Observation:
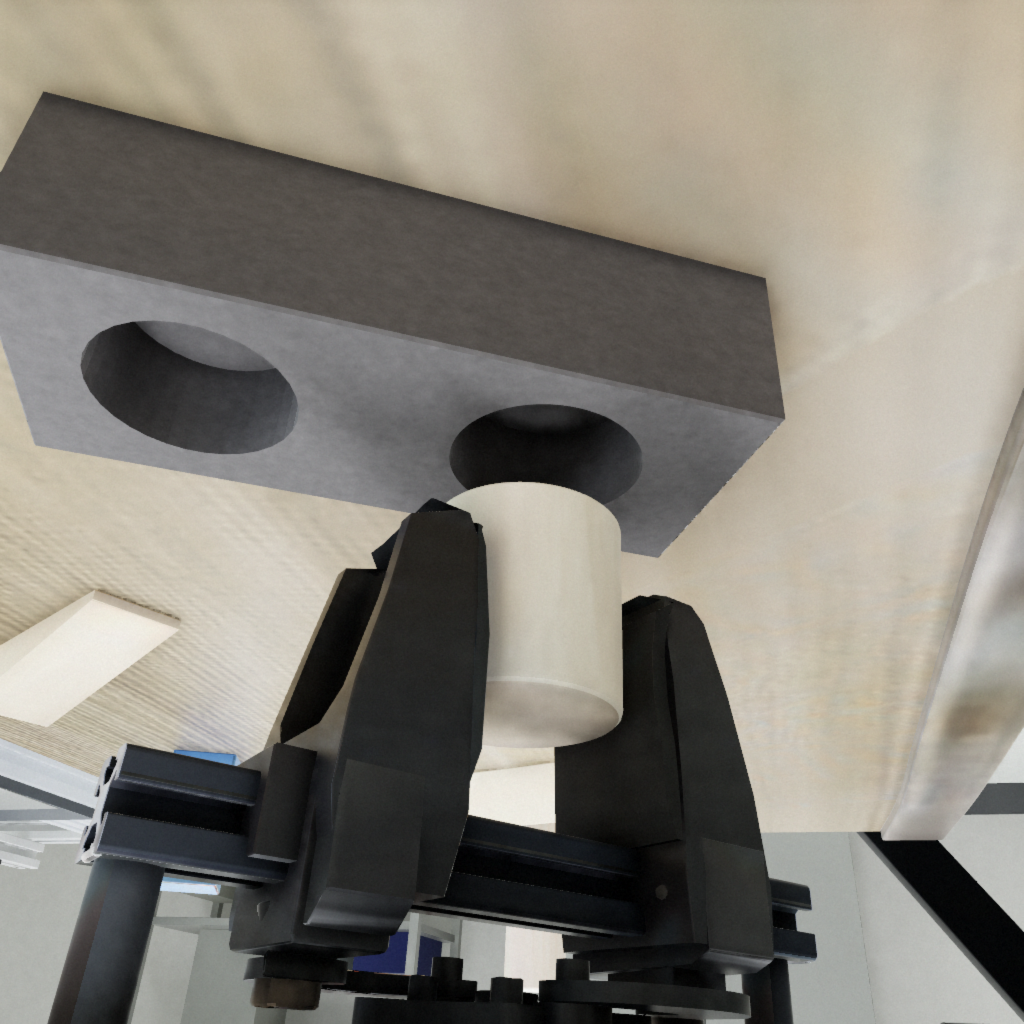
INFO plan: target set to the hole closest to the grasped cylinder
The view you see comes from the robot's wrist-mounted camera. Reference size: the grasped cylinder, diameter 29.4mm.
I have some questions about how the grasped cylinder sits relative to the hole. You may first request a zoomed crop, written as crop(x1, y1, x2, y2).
crop(190, 300, 800, 910)
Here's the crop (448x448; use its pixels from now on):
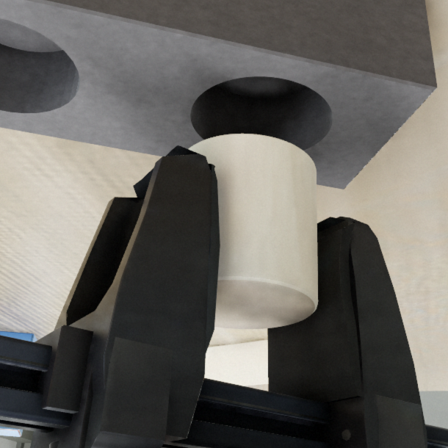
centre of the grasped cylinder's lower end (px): (247,170)
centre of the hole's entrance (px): (261,120)
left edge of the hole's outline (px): (190,118)
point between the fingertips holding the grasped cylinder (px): (246,204)
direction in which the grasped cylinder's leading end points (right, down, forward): [0.05, -0.85, 0.52]
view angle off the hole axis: 56°
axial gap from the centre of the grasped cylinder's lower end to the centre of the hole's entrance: 14.0 mm
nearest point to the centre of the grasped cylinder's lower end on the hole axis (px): (259,174)
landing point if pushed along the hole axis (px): (249,116)
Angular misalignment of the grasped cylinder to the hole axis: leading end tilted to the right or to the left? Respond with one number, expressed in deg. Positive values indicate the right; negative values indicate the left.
0
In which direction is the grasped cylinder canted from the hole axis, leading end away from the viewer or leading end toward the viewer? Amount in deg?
0°
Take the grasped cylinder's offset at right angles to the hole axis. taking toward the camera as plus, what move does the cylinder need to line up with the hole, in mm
-1.6 mm
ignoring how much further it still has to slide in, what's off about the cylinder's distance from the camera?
it's too close
